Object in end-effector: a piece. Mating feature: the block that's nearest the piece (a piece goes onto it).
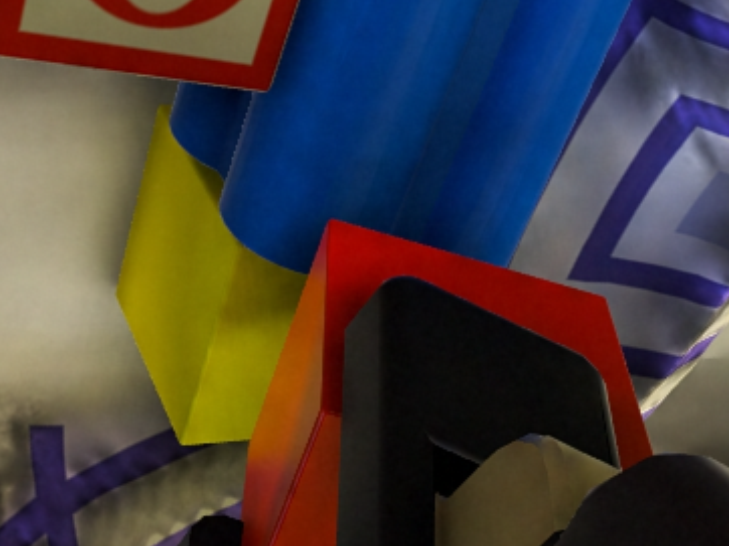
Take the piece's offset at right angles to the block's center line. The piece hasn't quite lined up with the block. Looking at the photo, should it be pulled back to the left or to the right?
It should be pulled back to the left.
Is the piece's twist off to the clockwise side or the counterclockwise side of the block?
clockwise
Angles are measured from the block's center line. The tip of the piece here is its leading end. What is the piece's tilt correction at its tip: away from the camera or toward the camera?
The tip needs 17° toward the camera.
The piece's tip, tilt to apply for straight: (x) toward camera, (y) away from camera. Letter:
x
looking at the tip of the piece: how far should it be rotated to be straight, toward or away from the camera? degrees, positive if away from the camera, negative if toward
-17°
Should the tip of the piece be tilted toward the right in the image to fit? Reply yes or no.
no
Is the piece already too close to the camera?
Yes
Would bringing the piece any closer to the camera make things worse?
Yes
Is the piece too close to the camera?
Yes.
